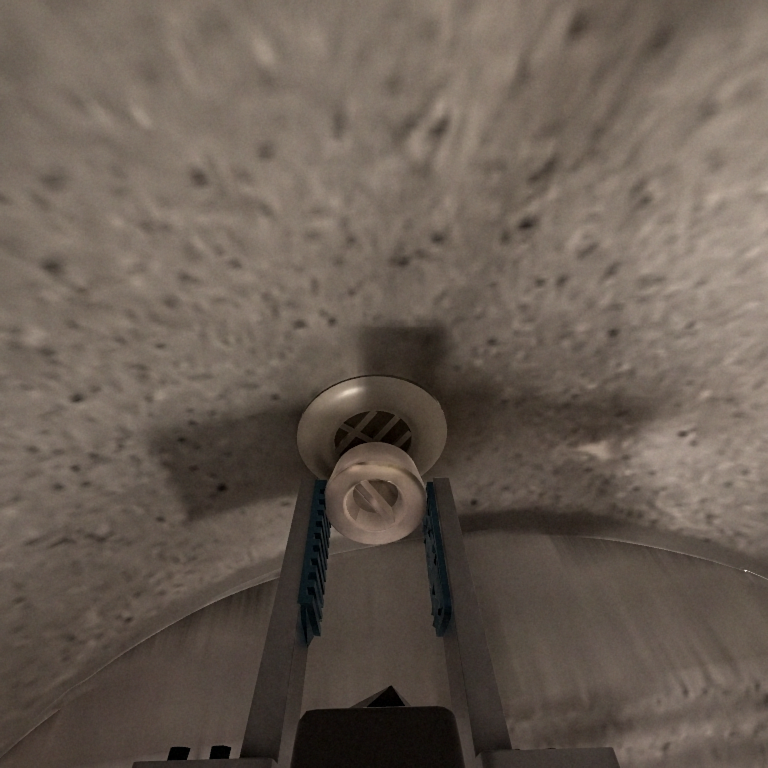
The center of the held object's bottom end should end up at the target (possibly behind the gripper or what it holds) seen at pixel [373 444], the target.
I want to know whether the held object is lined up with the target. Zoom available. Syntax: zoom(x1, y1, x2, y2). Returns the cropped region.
zoom(200, 330, 460, 590)
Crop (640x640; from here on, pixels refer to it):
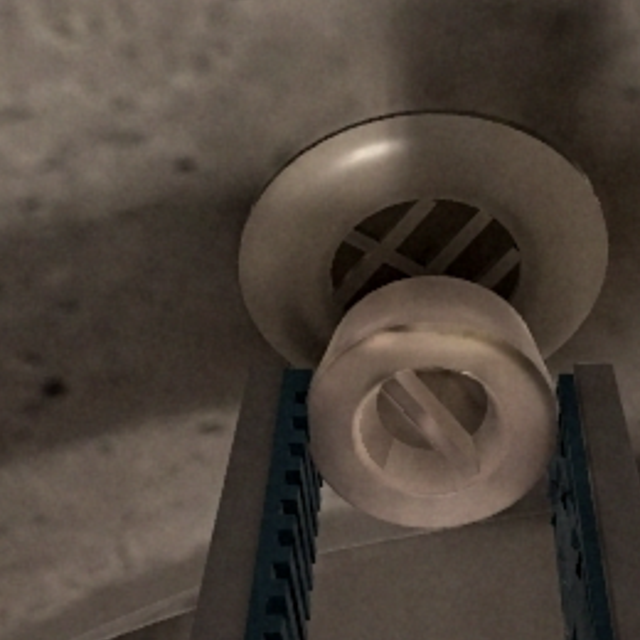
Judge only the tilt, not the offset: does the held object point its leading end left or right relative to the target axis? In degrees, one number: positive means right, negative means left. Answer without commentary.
3
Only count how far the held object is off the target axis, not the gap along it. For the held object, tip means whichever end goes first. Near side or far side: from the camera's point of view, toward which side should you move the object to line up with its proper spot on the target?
Near side
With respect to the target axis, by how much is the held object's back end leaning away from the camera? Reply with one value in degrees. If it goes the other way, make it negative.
-11
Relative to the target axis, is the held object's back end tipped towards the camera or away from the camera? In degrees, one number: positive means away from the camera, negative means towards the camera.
-11
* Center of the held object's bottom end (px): [432, 362]
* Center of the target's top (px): [427, 280]
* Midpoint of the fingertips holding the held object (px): [431, 417]
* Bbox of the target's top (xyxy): [250, 135, 597, 400]
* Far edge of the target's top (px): [438, 400]
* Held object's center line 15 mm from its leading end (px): [432, 426]
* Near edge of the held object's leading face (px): [424, 272]
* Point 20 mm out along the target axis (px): [437, 377]
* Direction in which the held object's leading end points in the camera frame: [-0.02, -0.36, 0.93]
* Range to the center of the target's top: 14.5 cm
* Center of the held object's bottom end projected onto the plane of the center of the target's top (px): [429, 330]
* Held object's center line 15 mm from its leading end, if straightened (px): [439, 441]
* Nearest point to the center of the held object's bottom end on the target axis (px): [430, 312]
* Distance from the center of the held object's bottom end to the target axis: 10.5 mm
